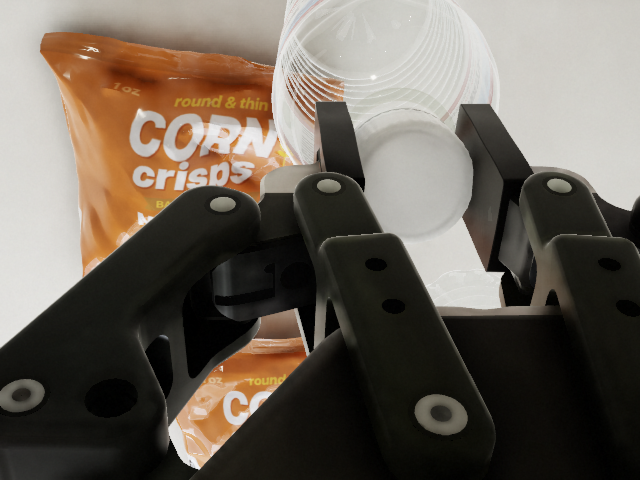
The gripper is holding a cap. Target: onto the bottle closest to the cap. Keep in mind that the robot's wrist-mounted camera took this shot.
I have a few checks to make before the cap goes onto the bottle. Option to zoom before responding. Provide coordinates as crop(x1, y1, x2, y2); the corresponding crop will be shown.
crop(240, 50, 490, 300)
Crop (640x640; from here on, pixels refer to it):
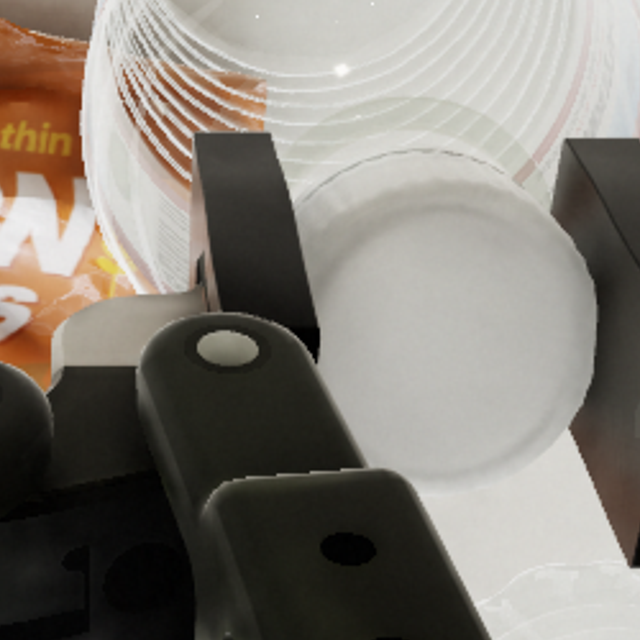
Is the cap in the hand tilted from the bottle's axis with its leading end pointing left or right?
left
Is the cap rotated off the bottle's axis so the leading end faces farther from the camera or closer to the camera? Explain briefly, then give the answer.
If it were straight, the cap would be seen about 24° from end-on
It's seen about 18° from end-on
Its rear end leans 24 - 18 = 6° closer to the camera, so its leading end points farther from the camera
Answer: farther
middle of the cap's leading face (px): x=411, y=301
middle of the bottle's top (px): x=402, y=252
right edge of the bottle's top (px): x=556, y=209
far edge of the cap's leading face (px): x=450, y=443
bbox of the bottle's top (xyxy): [246, 100, 559, 393]
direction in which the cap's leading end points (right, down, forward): [-0.06, -0.35, 0.93]
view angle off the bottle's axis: 23 degrees
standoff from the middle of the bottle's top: 11.7 mm
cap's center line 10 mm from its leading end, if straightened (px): x=423, y=348
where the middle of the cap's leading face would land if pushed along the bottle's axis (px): x=398, y=253
